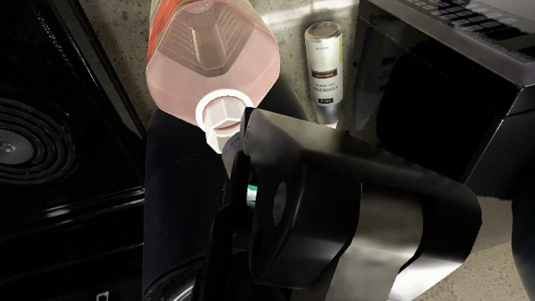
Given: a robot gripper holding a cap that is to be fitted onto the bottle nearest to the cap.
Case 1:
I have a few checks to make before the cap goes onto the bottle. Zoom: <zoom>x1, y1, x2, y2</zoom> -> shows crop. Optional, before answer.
<zoom>190, 80, 310, 200</zoom>
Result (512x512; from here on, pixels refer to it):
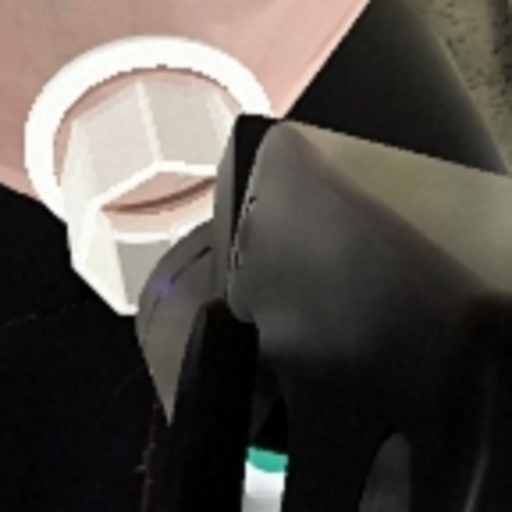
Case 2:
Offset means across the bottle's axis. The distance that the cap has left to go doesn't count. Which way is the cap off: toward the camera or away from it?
Away from the camera, 4.3 mm.
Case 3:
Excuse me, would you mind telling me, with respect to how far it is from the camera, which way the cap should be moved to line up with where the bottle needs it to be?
Nearer the camera
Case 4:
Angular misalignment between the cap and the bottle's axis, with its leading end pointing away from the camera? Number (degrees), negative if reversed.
-3
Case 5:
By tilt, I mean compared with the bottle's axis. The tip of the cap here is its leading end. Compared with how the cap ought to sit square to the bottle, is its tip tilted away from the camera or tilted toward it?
Toward it
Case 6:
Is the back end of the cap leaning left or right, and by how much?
Right, 5°
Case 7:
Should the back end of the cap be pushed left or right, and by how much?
Left, 5°
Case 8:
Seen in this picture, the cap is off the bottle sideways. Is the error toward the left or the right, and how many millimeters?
Toward the right, 8.4 mm
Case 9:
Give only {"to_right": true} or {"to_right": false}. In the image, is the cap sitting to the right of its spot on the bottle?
{"to_right": true}
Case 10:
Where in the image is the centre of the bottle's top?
(177,244)
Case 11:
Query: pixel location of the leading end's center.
(265,298)
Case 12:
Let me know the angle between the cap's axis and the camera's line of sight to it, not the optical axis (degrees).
46°
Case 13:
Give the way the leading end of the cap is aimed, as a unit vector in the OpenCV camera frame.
[-0.34, -0.66, 0.67]
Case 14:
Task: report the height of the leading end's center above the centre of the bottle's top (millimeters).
8.8 mm
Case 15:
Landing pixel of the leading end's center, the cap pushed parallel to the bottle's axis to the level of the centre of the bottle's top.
(251,251)
